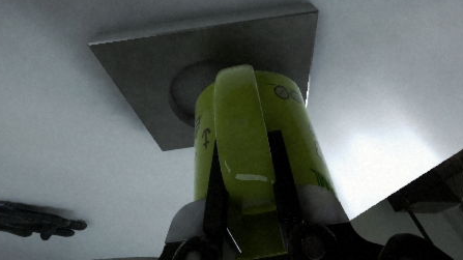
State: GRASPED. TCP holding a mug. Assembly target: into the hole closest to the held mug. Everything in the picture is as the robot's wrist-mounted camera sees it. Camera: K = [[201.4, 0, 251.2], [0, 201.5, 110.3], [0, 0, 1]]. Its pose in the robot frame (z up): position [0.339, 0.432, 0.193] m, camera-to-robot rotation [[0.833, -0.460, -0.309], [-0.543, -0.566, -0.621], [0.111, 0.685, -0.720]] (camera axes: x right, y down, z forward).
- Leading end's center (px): [249, 107]
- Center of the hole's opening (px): [217, 101]
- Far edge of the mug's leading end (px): [247, 131]
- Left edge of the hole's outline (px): [168, 103]
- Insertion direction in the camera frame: [-0.11, -0.68, 0.72]
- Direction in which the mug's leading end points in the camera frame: [-0.14, -0.83, 0.54]
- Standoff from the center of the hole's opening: 24.4 mm
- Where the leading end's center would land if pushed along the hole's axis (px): [246, 89]

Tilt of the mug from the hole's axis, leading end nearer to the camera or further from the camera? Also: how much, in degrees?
13° nearer

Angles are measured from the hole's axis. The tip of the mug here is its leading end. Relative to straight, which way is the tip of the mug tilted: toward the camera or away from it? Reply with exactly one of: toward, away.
toward

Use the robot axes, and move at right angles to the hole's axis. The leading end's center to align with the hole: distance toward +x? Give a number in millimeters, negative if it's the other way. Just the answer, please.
-29.1

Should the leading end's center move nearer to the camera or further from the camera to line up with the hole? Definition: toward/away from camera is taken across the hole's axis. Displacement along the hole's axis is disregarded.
Further

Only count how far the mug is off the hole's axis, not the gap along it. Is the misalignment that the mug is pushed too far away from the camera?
No

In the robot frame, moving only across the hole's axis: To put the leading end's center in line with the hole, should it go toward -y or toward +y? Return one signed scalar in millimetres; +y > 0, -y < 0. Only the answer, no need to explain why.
5.2

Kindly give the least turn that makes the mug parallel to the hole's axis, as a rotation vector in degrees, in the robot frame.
[-12, 6, 0]

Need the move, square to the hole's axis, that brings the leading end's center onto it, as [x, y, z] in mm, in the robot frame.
[-29.1, 5.2, 0.0]

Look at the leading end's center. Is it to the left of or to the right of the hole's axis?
Right

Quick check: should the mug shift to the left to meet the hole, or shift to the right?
It should shift to the left.

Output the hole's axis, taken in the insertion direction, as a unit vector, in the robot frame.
[0.00, 0.00, -1.00]
